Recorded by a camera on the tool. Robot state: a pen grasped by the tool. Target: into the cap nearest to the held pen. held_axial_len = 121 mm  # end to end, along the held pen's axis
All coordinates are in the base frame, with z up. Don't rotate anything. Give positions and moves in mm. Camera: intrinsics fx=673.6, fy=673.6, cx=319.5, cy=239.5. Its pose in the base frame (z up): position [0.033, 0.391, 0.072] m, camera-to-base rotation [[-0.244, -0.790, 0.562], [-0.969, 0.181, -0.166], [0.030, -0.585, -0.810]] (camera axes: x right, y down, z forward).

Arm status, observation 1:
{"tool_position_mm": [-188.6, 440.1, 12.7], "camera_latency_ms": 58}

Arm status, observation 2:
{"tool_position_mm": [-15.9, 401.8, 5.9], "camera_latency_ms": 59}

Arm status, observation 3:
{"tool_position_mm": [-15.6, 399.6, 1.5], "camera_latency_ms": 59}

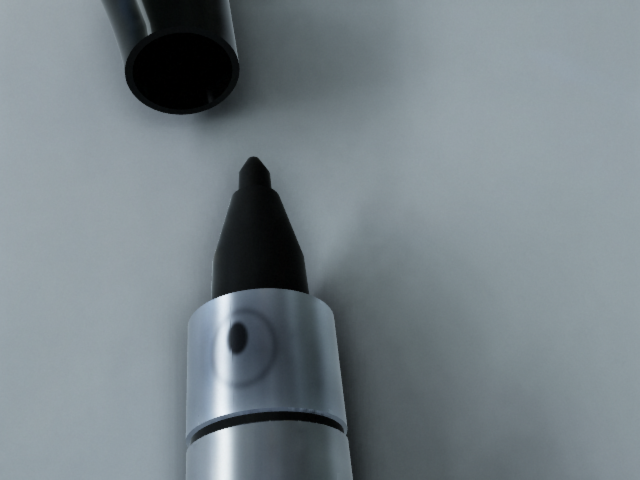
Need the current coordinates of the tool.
[-15.6, 399.6, 1.5]
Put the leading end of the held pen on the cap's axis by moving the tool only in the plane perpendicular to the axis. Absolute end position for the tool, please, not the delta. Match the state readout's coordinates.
[-15.4, 406.5, 1.8]
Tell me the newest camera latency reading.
59 ms
